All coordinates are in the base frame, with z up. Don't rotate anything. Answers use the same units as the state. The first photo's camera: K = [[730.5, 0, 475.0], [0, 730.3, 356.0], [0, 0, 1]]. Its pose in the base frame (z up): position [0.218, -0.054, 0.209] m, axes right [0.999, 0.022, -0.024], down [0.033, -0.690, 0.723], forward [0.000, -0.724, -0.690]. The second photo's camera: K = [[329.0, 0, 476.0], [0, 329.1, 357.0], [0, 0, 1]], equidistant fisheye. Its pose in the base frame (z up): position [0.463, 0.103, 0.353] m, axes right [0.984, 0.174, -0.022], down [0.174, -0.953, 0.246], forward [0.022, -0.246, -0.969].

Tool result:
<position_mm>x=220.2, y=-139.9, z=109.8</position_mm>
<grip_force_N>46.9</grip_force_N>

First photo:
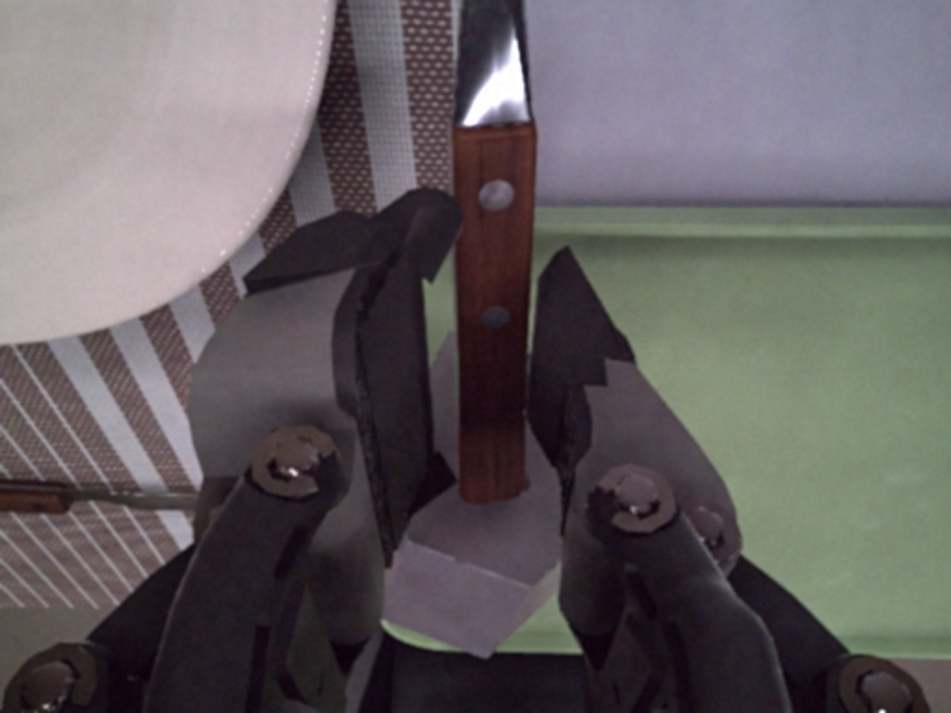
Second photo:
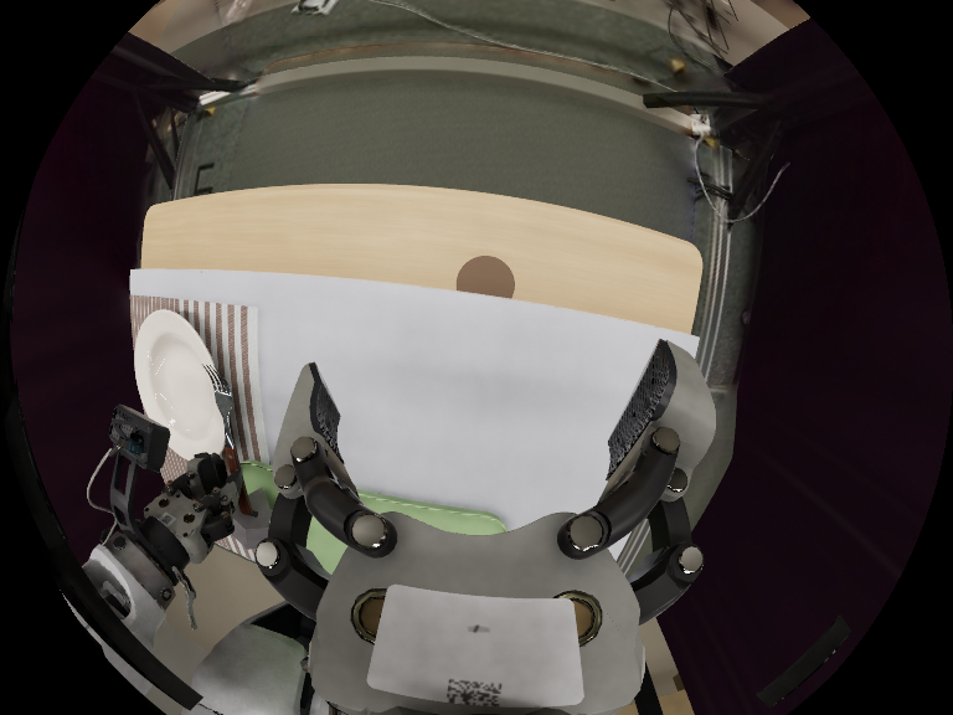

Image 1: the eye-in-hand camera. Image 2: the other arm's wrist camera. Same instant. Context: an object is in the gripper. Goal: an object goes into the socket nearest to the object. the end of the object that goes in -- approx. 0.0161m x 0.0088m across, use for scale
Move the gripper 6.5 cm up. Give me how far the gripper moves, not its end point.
x=0.0, y=0.0, z=65.0
